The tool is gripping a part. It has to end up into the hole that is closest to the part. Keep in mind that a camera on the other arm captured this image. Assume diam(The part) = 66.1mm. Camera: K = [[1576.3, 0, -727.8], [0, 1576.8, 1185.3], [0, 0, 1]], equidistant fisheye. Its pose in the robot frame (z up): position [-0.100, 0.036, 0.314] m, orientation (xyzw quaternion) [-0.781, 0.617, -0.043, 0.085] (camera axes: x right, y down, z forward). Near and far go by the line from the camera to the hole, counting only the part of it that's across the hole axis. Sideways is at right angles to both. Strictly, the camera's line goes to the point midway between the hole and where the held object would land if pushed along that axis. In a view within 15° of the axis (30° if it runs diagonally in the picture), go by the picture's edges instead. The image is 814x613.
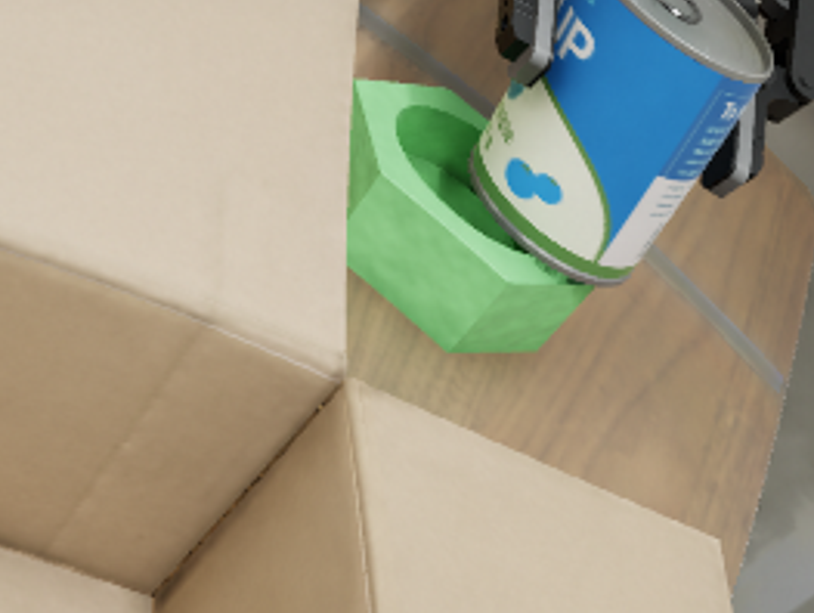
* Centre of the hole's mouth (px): [479, 178]
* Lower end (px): [551, 212]
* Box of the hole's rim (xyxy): [395, 105, 559, 255]
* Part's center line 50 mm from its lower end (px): [614, 111]
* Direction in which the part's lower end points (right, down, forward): [0.15, 0.20, 0.97]
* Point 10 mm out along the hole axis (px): [493, 159]
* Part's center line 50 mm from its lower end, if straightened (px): [628, 118]
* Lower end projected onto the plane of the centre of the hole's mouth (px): [545, 220]
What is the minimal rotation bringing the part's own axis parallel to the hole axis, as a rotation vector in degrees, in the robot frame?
[7, 1, 0]
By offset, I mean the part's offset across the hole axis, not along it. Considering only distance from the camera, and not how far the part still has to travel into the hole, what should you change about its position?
Move it closer to the camera
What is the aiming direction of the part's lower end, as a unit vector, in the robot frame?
[0.01, -0.12, -0.99]
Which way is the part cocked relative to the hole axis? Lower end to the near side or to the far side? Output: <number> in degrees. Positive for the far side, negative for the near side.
4
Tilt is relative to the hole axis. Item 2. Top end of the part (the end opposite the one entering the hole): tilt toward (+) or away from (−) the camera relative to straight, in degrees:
4°
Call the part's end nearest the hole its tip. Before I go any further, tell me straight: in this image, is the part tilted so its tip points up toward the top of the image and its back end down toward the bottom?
No
